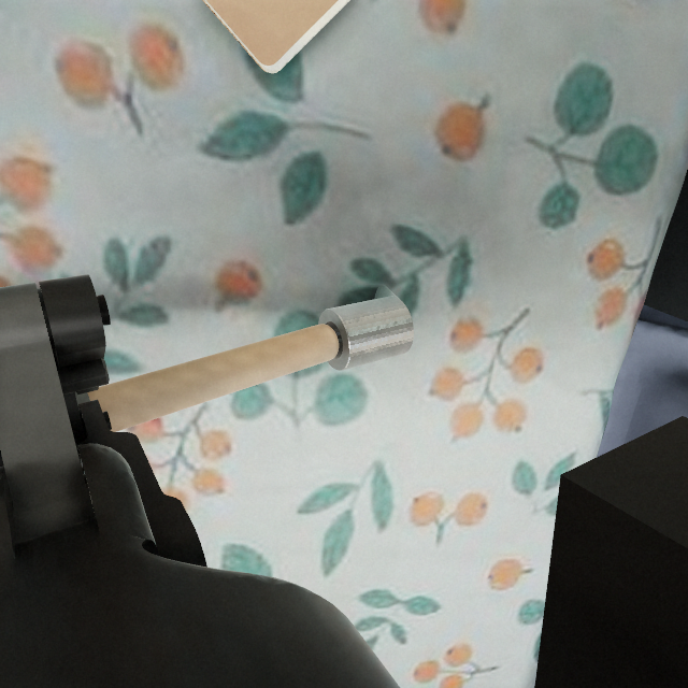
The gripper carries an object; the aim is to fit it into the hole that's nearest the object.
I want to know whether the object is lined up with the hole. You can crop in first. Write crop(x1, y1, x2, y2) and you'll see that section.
crop(230, 280, 390, 440)
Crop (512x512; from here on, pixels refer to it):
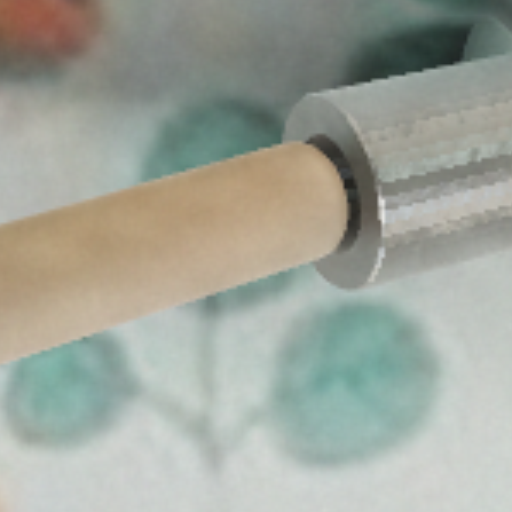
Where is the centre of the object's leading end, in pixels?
(328, 192)
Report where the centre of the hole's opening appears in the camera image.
(328, 193)
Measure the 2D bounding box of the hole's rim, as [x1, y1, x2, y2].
[299, 134, 360, 253]
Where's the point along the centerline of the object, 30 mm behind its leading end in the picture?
(138, 251)
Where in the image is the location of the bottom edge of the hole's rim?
(342, 253)
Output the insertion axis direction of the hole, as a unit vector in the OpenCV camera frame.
[0.85, -0.21, 0.48]
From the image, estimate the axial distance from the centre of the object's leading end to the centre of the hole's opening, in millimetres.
2 mm
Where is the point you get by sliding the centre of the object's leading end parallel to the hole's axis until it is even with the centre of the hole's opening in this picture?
(341, 189)
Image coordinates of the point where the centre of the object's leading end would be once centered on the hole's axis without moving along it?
(315, 196)
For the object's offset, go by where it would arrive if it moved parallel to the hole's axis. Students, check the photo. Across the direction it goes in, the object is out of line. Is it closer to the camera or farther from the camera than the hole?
Closer
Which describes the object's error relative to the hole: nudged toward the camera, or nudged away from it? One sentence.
It's nudged toward the camera.
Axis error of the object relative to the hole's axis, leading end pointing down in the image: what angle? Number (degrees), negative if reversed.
-3
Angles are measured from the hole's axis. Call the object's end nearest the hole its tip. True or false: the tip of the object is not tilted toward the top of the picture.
False
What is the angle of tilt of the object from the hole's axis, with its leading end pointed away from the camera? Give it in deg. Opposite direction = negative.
6
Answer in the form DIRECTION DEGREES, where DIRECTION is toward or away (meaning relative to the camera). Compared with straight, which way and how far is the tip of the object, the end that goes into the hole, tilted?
away 6
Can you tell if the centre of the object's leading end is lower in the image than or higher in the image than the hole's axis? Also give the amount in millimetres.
0 mm
